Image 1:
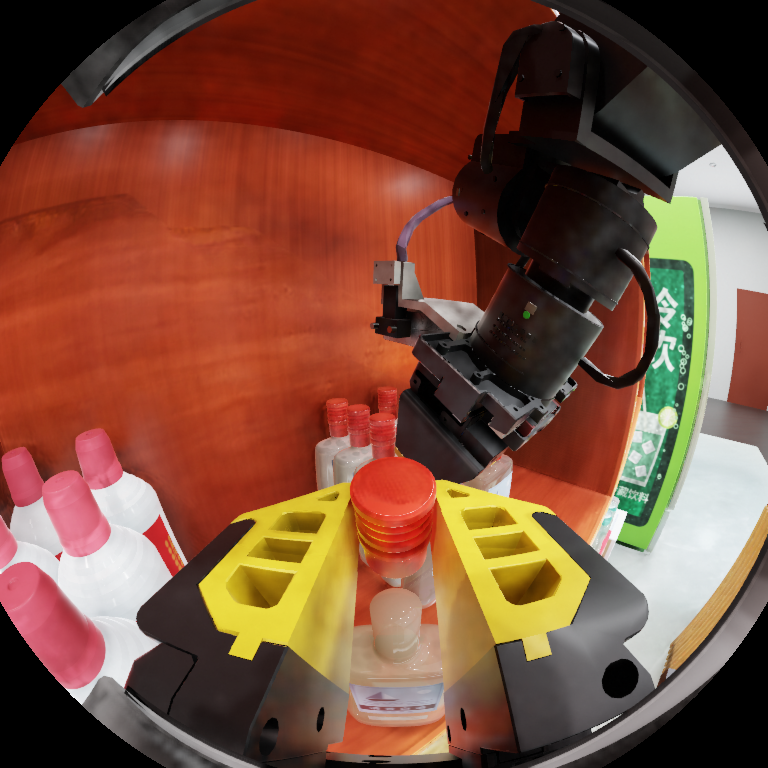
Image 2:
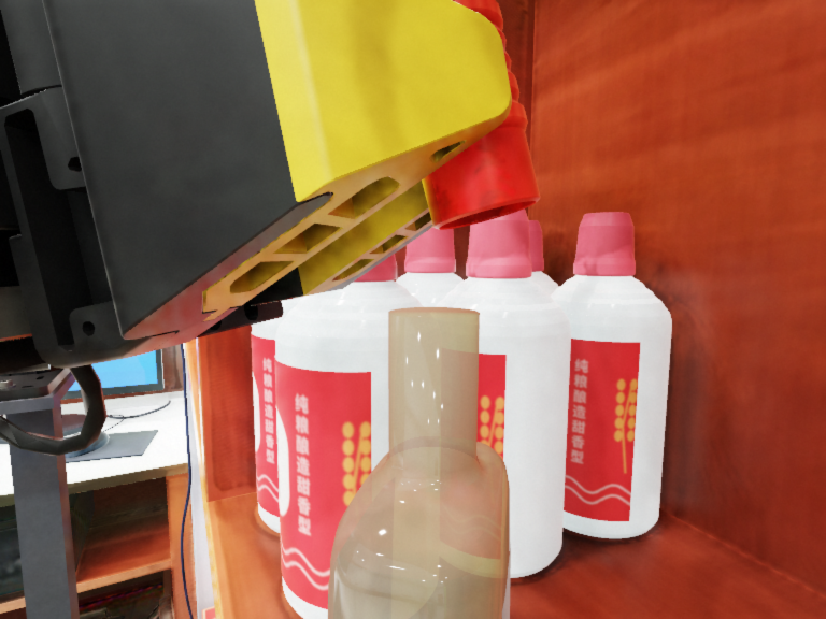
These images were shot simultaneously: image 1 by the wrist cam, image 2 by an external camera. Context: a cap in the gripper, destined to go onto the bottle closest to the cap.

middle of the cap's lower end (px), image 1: [395, 552]
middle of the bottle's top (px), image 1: [395, 606]
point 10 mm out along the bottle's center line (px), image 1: [395, 591]
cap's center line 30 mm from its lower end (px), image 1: [393, 499]
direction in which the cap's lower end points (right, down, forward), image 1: [0.05, 0.87, 0.48]
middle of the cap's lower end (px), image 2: [486, 216]
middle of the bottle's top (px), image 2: [433, 312]
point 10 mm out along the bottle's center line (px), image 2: [434, 262]
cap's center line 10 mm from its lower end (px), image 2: [474, 165]
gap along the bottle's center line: 19.0 mm
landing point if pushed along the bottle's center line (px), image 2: [484, 314]
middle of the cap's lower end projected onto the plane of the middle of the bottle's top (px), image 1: [396, 585]
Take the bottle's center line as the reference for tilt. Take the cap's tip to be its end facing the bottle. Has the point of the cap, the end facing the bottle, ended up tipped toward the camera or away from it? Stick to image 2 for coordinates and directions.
Toward the camera
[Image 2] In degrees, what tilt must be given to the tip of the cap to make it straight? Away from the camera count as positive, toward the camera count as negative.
+3°
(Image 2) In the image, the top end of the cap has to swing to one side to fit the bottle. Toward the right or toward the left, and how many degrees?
Toward the right, 15°
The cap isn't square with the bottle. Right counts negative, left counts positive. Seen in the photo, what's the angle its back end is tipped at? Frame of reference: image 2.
15°
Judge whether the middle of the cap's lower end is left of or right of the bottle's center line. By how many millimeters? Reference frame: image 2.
right, 10.1 mm
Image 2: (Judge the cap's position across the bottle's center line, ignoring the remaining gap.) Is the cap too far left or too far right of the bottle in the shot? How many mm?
Right, 10.1 mm
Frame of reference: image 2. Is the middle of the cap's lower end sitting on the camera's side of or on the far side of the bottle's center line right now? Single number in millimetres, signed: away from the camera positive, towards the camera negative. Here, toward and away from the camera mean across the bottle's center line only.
-1.9
